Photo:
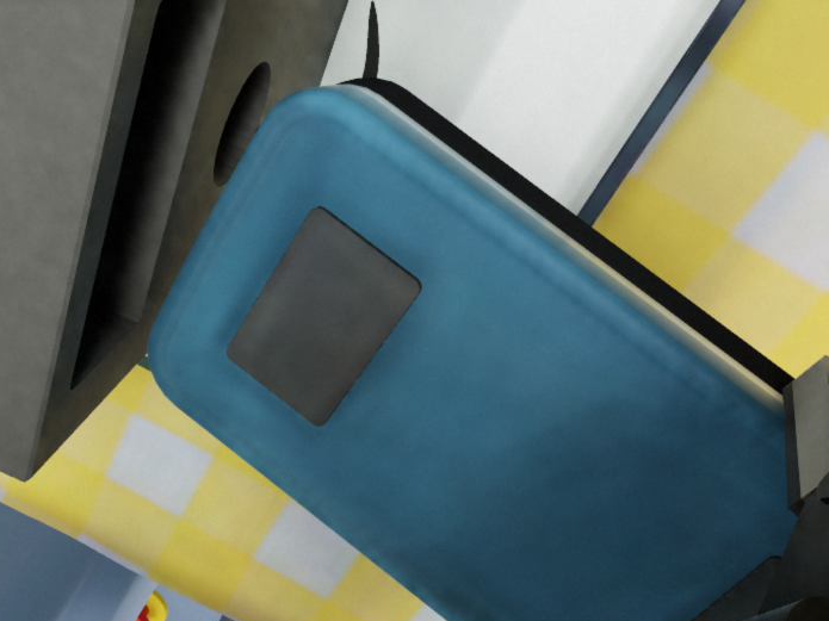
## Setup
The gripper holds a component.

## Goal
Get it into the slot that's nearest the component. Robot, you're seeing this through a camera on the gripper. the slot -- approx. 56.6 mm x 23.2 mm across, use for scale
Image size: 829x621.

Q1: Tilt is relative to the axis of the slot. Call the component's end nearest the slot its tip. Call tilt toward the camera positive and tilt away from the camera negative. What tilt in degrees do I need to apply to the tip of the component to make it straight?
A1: +4°
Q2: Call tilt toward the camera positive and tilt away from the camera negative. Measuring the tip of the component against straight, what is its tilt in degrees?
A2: -4°
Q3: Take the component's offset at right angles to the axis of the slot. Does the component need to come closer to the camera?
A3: Yes.
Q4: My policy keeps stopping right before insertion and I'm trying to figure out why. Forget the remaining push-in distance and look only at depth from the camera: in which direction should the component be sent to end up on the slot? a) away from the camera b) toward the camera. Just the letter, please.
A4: b
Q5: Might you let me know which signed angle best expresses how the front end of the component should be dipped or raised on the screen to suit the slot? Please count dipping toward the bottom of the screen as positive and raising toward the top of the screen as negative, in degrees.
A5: +14°
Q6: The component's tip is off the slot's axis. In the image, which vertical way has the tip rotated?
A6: Up
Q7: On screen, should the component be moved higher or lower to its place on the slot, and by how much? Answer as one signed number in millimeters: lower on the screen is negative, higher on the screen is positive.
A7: -2.7 mm
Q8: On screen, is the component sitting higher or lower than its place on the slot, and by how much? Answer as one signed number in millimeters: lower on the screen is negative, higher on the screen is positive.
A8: +2.7 mm
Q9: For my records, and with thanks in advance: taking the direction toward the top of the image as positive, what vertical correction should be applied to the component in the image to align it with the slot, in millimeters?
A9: -2.7 mm
